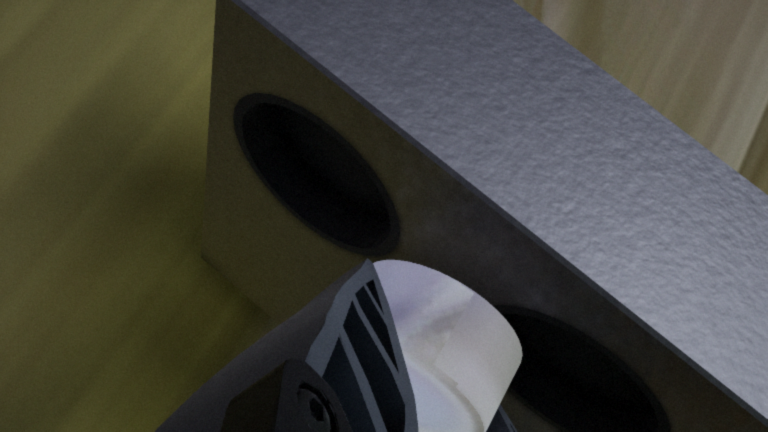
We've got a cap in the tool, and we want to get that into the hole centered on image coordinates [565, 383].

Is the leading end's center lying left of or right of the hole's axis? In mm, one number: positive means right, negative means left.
-21.1
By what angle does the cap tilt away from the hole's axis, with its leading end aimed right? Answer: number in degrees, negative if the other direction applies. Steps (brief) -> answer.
Leading end at (441, 316)
10 mm back along its center line: (410, 369)
If it were straight, that would be at (402, 365)
The difference has a component of 8.6 px right
At about 6.82 px/mm, that's 8.6 / 6.82 = 1.3 mm
Its rear end leans asin(1.3 / 10) = 7° that way, so its leading end points left
Answer: -7
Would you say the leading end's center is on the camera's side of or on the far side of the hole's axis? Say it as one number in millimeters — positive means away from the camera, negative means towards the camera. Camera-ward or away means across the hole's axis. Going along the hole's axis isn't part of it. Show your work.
Leading end at (441, 316), hole at (565, 383)
Gap along the axis ≈ 5.6 mm
Pushed straight in, it lands at (461, 290)
Its miss has a component of 13.8 px towards the camera
Scale that way ≈ 2.76 px/mm
Offset = 13.8 / 2.76 = 5.0 mm
Answer: -5.0
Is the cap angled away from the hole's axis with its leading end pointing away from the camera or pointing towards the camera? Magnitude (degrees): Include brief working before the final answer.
If it were straight, the cap would be seen about 66° from end-on
It's seen about 65° from end-on
Its rear end leans 66 - 65 = 1° towards the camera, so its leading end points away from the camera
Answer: away, 1°
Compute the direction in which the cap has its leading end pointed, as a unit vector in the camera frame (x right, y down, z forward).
[0.49, -0.72, 0.49]
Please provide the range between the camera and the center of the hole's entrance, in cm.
13.8 cm
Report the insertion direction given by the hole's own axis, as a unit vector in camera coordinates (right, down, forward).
[0.60, -0.67, 0.44]
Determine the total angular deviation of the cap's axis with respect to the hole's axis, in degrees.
7°
